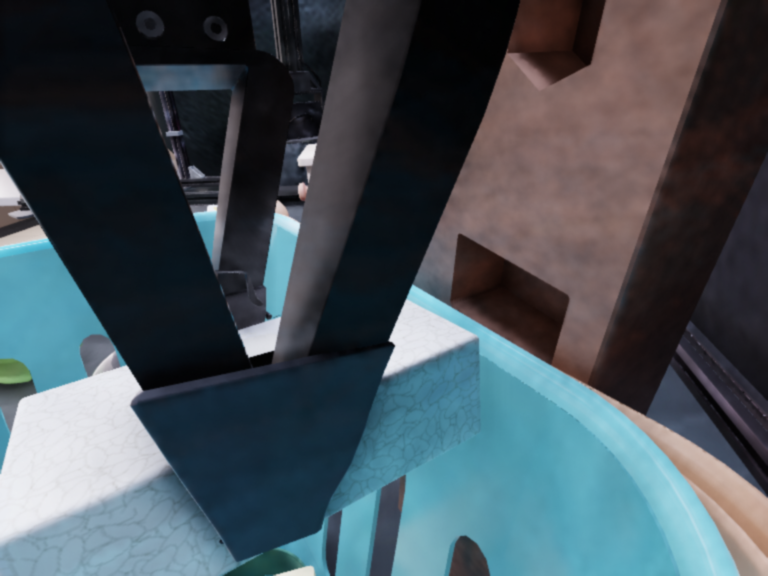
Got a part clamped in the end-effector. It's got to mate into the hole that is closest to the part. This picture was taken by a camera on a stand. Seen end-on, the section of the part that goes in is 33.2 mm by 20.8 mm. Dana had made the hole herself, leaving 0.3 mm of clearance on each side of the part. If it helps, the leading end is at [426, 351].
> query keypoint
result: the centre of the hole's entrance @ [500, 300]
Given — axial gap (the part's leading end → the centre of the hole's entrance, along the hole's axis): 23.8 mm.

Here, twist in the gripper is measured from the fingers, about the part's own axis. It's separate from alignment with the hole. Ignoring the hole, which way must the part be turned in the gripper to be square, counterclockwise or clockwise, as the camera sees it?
It must be turned counterclockwise in the gripper.
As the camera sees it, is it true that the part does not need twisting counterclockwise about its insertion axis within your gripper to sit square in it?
No
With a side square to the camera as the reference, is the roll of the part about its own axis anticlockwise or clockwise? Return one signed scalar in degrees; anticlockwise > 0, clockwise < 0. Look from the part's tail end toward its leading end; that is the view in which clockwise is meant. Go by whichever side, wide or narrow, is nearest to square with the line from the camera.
-35
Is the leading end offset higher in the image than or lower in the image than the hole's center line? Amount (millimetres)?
4.3 mm lower
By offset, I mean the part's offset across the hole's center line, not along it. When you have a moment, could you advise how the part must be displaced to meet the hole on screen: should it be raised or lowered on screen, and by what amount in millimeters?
Raised, 4.3 mm
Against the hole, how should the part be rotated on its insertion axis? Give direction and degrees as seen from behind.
Clockwise 12°
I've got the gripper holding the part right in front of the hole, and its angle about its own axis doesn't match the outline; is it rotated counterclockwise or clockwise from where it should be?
It's rotated 12° counterclockwise from where it should be.
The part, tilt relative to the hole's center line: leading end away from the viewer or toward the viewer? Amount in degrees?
0°
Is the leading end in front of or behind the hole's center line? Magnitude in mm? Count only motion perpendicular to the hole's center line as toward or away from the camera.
0.6 mm in front
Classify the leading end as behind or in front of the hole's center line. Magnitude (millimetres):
0.6 mm in front
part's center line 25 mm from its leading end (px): [316, 397]
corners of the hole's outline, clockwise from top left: [458, 232], [570, 296], [547, 377], [449, 303]
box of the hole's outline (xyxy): [449, 232, 570, 377]
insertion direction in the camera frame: [0.85, -0.27, 0.46]
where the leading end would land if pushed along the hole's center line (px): [509, 317]
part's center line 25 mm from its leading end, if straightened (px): [316, 396]
